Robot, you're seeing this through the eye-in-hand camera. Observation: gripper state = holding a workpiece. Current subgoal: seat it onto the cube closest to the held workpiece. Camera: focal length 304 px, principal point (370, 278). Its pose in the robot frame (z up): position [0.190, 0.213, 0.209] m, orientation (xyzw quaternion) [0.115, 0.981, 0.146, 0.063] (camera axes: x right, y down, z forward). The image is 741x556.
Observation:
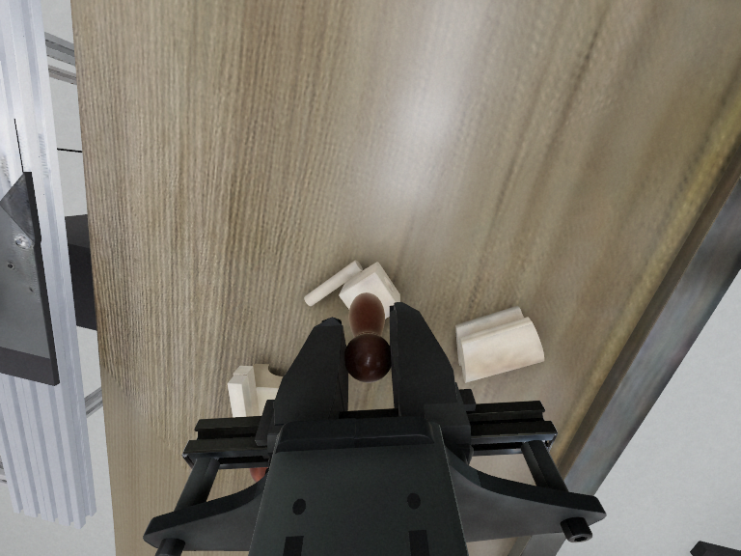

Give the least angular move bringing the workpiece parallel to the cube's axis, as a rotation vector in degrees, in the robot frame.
[-4, 8, 0]

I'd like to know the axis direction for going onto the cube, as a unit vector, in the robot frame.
[0.00, 0.00, -1.00]

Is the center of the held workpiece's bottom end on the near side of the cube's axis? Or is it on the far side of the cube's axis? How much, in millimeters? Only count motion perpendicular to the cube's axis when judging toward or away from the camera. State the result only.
Near side, 5.5 mm

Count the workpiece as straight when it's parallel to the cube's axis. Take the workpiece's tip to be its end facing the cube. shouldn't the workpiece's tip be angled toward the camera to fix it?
yes

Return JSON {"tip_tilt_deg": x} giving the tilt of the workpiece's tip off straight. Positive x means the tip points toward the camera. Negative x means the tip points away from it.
{"tip_tilt_deg": -7}

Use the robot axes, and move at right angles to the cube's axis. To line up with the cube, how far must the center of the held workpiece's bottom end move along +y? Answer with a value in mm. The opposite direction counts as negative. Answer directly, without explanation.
+5.3

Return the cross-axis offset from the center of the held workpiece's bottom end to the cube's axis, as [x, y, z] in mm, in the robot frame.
[1.6, 5.3, 0.0]

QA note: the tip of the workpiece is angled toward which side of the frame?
Left

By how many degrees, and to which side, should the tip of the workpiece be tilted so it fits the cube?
5° to the right

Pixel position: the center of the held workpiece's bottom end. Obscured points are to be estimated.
(366, 306)

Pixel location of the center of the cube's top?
(369, 302)

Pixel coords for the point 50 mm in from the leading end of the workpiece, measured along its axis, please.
(367, 342)

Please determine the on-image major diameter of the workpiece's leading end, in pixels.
30 px

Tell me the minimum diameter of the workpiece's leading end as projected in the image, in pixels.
29 px

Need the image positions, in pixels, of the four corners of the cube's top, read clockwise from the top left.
(337, 295), (375, 272), (400, 310), (363, 331)

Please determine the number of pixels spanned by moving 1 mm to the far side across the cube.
1.4

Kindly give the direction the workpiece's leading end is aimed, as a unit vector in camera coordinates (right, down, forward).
[-0.02, -0.21, 0.98]

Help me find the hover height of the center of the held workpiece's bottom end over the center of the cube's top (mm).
19.4 mm

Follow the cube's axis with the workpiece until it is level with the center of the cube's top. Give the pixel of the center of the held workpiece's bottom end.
(369, 294)
